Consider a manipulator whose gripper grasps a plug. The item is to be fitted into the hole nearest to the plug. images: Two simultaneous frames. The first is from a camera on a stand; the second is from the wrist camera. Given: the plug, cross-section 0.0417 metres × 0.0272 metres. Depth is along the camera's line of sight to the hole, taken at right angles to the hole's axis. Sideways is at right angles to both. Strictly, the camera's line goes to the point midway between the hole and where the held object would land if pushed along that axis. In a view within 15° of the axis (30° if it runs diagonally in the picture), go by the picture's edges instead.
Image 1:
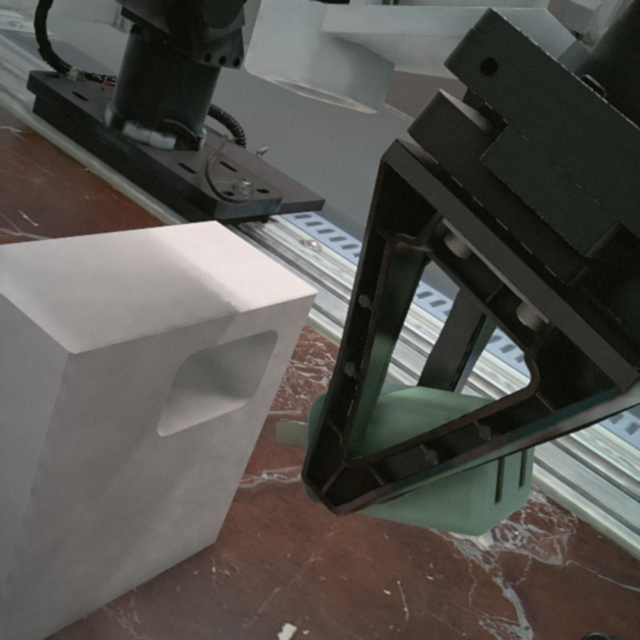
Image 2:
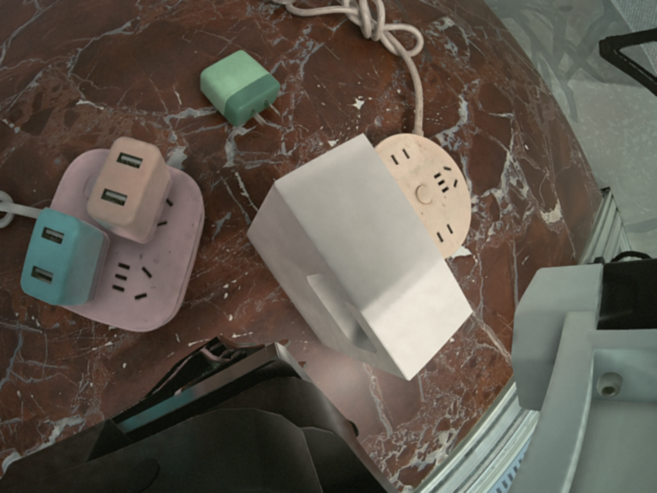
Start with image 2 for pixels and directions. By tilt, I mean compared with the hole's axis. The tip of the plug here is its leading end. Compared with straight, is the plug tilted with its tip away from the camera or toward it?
It's tilted with its tip away from the camera.
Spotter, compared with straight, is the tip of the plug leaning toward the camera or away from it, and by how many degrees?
Away from the camera, 23°
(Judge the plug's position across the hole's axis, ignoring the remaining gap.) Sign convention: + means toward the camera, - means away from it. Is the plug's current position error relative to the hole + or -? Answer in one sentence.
The error is +.
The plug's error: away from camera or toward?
Toward the camera.
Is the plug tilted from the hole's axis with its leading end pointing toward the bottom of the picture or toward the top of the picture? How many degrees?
up, 11°
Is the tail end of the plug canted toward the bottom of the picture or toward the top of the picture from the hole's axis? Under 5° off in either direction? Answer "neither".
down
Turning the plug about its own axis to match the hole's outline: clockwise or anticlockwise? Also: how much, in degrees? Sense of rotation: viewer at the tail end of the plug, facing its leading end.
anticlockwise, 10°
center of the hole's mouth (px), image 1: (220, 381)
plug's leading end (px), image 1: (289, 426)
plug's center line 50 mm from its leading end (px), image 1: (467, 460)
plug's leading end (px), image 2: (295, 351)
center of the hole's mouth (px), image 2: (340, 314)
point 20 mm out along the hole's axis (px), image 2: (305, 342)
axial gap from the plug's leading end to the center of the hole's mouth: 25.8 mm
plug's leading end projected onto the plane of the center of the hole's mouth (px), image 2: (342, 313)
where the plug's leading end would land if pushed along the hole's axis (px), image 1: (222, 373)
